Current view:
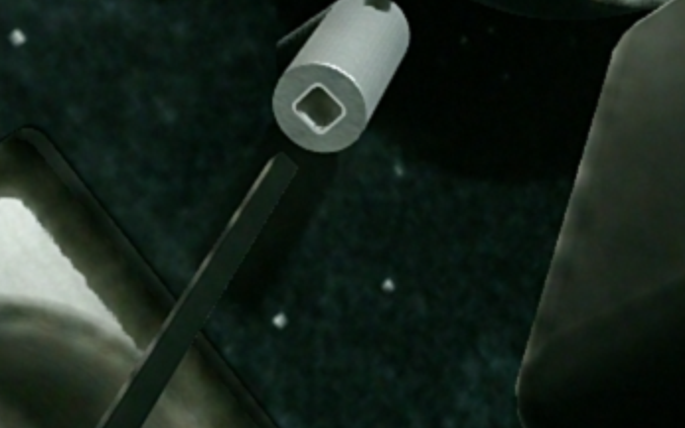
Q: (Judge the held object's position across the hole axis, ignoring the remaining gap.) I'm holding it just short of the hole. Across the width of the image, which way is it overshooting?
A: To the right.
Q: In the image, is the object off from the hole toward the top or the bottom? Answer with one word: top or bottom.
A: top
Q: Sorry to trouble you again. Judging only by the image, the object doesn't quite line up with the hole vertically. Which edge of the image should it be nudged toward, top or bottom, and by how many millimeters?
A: Bottom, 3 mm
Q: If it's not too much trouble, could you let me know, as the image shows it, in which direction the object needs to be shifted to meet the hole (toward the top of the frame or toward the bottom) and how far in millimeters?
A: Toward the bottom of the frame, 3 mm
